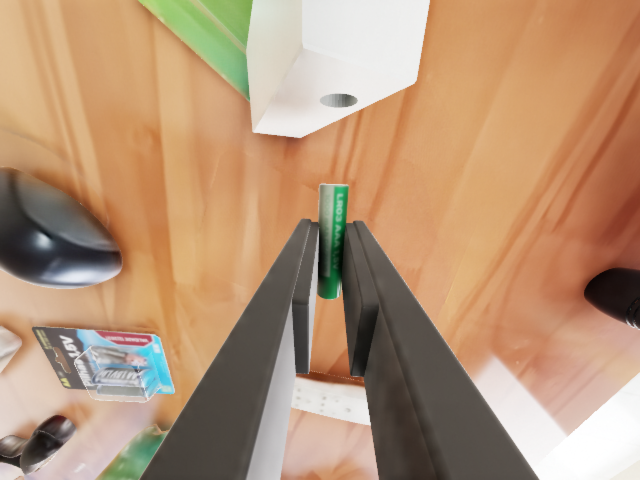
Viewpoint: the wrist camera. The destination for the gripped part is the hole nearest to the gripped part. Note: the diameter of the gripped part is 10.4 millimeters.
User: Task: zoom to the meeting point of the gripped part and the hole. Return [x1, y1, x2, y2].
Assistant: [190, 10, 480, 300]
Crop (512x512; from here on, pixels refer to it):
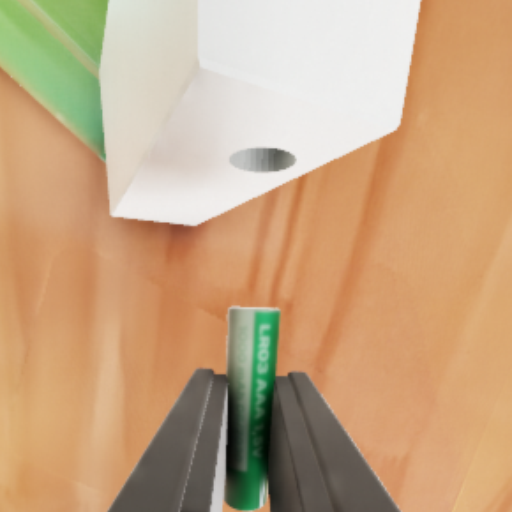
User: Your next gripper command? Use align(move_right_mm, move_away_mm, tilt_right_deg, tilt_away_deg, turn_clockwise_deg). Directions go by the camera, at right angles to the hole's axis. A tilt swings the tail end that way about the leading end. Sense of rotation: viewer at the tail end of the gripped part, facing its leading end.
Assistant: align(0.0, 0.5, 0, 2, 0)
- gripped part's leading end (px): [254, 307]
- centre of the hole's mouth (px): [262, 161]
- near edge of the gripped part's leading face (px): [254, 308]
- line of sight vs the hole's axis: 73°
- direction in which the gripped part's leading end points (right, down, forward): [0.03, -0.95, -0.30]
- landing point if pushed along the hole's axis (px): [262, 160]
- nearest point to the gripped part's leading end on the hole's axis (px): [254, 307]
